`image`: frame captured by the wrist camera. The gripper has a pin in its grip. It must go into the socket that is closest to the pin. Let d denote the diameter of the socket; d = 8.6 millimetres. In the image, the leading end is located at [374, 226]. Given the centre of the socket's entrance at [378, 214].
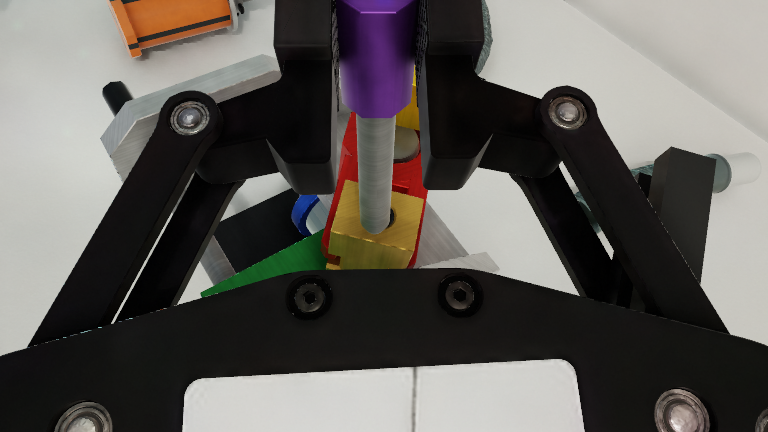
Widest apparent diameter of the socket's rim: 31 px
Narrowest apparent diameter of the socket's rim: 26 px
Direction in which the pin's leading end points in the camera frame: [-0.02, 0.51, 0.86]
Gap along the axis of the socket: 3.8 mm
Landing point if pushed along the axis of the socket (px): [373, 232]
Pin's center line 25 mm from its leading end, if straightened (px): [388, 175]
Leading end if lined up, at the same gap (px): [380, 208]

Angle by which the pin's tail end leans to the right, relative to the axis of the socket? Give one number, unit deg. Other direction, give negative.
-7.1

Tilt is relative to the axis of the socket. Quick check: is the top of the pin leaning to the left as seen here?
Yes.

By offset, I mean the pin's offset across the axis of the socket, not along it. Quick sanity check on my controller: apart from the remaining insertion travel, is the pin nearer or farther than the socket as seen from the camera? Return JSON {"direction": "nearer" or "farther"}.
{"direction": "nearer"}

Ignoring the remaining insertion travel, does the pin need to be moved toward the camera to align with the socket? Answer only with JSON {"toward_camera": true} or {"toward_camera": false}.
{"toward_camera": false}
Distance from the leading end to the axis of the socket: 6.2 mm
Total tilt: 7.2 degrees
